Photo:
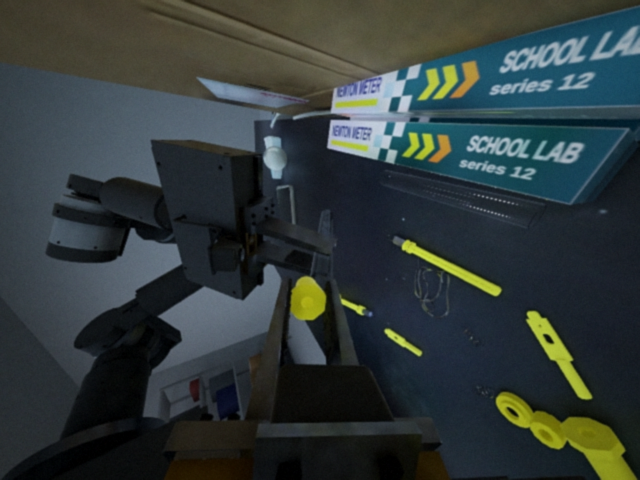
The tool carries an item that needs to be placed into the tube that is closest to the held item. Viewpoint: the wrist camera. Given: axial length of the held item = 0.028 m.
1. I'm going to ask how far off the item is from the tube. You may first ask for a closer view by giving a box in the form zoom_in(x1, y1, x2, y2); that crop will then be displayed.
zoom_in(260, 250, 360, 350)
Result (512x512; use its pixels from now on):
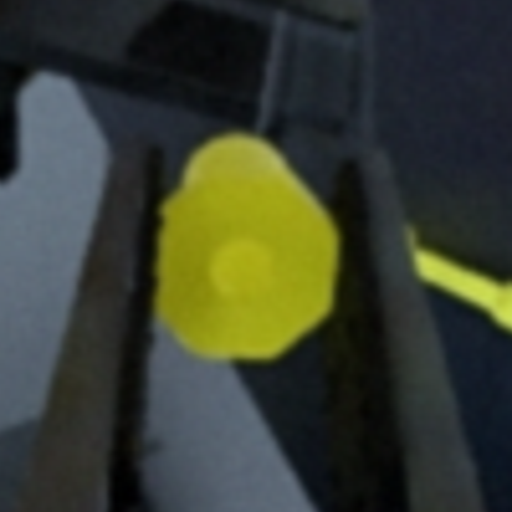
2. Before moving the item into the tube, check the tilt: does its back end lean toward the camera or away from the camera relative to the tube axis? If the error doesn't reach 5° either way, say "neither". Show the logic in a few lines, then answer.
Leading end at (236, 185)
20 mm back along its center line: (240, 241)
If it were straight, that would be at (217, 288)
The difference has a component of 40.7 px toward the camera
At about 5.38 px/mm, that's 40.7 / 5.38 = 7.6 mm
Its back end leans asin(7.6 / 20) = 22° that way, so its leading end points away from the camera
Answer: toward
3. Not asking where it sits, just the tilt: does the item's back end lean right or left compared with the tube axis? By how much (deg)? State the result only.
right, 7°
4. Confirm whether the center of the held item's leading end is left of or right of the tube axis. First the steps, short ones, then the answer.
Leading end at (236, 185), tube at (312, 163)
Gap along the axis ≈ 6.0 mm
Pushed straight in, it lands at (241, 158)
Its miss has a component of 71.4 px left
Scale that way ≈ 6.39 px/mm
Offset = 71.4 / 6.39 = 11.2 mm
Answer: left
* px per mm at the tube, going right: 6.4
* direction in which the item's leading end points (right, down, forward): [-0.10, -0.13, 0.99]
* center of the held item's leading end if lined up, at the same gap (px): (310, 190)
